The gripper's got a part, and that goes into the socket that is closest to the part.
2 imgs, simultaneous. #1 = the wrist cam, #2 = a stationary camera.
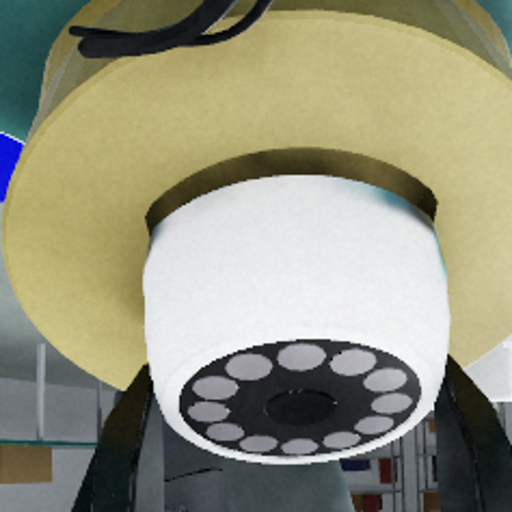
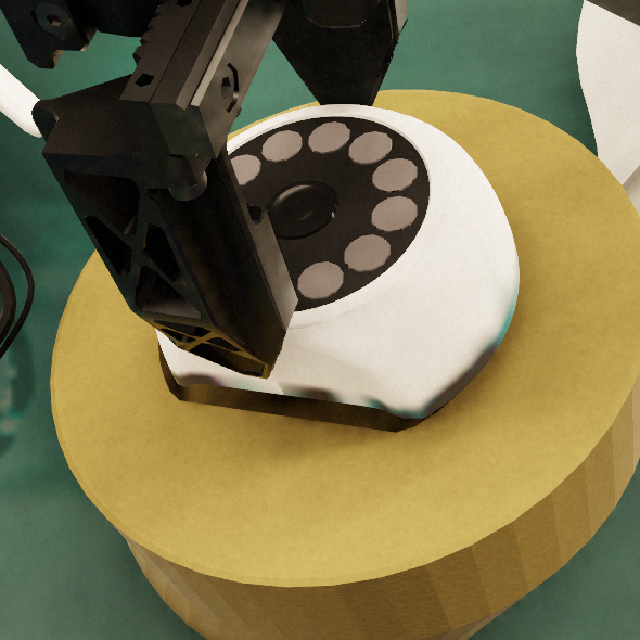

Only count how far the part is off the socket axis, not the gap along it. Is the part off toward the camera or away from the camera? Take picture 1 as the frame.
away from the camera
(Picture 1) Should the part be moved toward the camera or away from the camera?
toward the camera
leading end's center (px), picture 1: x=293, y=303
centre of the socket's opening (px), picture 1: x=293, y=285
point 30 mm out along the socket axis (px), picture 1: x=303, y=392
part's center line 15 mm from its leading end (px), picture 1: x=296, y=354
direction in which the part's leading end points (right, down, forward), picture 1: [-0.03, -0.84, 0.54]
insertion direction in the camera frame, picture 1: [-0.04, -0.84, 0.54]
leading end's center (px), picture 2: x=333, y=294
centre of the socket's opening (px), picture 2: x=325, y=301
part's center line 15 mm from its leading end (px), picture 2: x=317, y=252
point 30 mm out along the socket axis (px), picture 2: x=290, y=213
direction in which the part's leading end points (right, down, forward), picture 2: [0.32, 0.52, 0.79]
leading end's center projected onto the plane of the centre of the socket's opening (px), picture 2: x=337, y=303
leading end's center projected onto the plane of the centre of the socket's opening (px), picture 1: x=292, y=293
